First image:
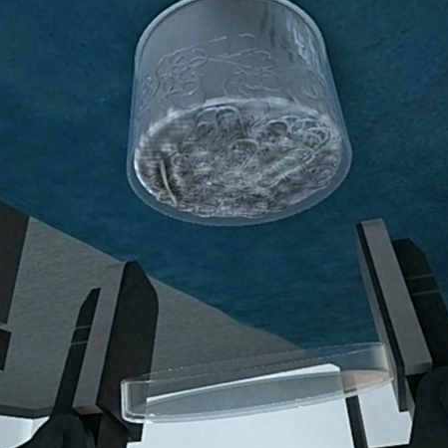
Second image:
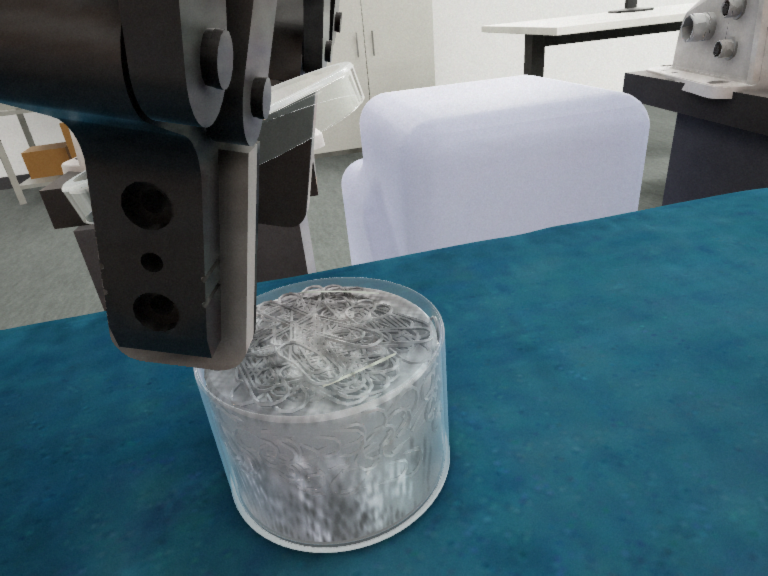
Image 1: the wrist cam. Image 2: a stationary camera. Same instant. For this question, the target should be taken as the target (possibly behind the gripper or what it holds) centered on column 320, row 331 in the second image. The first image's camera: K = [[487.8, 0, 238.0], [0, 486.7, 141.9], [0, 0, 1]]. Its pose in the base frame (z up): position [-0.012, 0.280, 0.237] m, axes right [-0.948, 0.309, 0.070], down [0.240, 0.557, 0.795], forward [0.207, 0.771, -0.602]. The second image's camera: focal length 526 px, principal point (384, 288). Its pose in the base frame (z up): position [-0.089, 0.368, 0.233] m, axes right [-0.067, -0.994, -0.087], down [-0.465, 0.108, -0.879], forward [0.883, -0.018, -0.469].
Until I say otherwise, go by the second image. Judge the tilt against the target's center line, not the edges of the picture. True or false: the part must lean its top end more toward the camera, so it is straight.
True

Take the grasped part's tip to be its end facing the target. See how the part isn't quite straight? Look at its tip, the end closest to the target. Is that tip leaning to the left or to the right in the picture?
Right

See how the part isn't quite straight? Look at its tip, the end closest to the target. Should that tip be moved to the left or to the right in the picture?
Left

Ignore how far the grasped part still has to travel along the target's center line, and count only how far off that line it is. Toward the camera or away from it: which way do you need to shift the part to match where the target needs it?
Toward

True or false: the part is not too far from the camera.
False
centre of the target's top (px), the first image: (240, 175)
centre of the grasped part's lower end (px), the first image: (254, 360)
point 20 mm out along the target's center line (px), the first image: (246, 246)
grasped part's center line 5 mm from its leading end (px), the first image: (257, 384)
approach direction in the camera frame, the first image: [-0.07, -0.80, 0.60]
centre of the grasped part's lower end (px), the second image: (228, 153)
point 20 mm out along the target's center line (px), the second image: (306, 253)
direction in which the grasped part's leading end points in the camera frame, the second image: [0.35, 0.83, 0.44]
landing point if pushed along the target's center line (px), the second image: (267, 328)
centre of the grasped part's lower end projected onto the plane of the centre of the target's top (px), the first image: (241, 201)

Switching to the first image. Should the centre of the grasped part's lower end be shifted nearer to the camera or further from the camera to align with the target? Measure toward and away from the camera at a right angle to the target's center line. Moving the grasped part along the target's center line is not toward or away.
nearer

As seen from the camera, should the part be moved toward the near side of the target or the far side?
near
